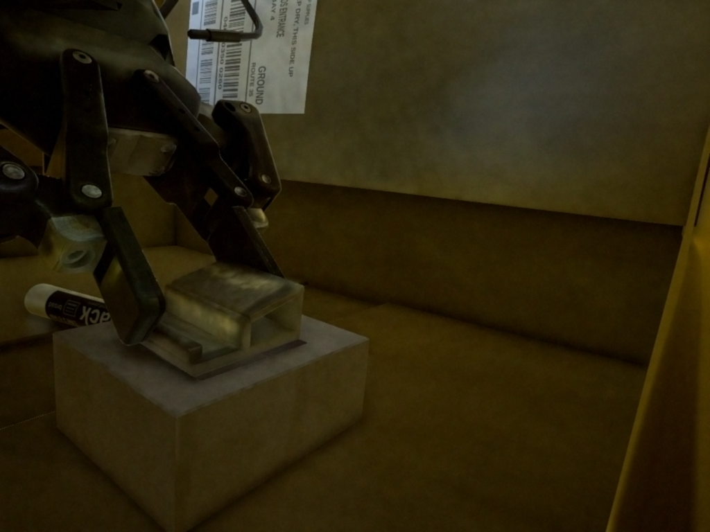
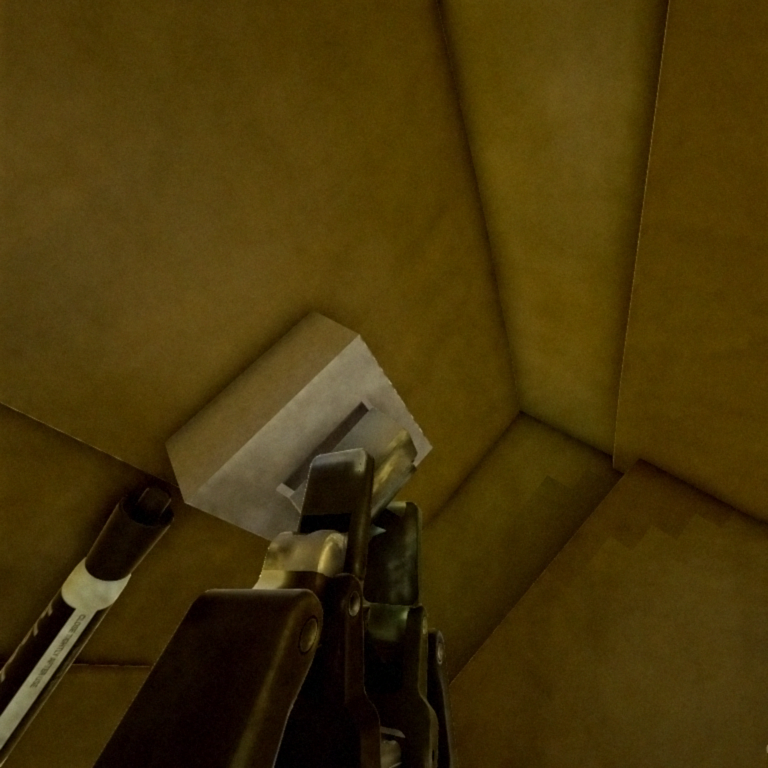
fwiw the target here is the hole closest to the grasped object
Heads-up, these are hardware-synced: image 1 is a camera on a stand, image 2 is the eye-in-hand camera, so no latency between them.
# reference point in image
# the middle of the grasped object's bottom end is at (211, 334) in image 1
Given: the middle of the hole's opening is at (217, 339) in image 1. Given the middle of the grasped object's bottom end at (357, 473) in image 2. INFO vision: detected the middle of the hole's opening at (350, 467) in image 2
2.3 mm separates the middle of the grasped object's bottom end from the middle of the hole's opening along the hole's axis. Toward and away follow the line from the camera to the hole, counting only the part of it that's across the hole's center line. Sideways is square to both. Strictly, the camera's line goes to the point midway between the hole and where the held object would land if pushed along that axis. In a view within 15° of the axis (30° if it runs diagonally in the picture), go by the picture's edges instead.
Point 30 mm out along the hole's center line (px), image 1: (220, 253)
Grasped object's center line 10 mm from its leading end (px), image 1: (212, 306)
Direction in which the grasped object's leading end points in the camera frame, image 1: [-0.11, 0.96, 0.24]
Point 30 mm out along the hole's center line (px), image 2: (399, 517)
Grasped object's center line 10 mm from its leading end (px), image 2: (373, 488)
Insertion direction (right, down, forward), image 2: [-0.61, -0.39, 0.69]
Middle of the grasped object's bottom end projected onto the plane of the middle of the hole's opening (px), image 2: (354, 470)
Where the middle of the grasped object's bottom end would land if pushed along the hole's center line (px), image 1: (211, 341)
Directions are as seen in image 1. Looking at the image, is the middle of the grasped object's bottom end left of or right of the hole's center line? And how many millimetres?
2 mm left
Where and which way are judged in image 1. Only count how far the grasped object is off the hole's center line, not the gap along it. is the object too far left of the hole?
yes
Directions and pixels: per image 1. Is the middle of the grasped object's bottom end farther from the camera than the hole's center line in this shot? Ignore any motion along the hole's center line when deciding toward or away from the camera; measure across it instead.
No
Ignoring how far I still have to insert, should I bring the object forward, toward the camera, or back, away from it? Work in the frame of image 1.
I should bring it back.
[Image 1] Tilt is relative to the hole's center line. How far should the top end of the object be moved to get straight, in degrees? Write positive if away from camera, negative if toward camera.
+2°
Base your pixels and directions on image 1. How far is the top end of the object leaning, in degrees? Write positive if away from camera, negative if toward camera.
-2°
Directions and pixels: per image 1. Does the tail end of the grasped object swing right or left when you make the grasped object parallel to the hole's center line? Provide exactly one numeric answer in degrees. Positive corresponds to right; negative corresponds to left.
0
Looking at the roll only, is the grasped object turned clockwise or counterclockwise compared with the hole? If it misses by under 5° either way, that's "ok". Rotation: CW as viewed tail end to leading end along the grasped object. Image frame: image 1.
ok
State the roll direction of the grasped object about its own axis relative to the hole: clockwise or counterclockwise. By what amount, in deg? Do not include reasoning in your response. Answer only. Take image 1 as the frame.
0°
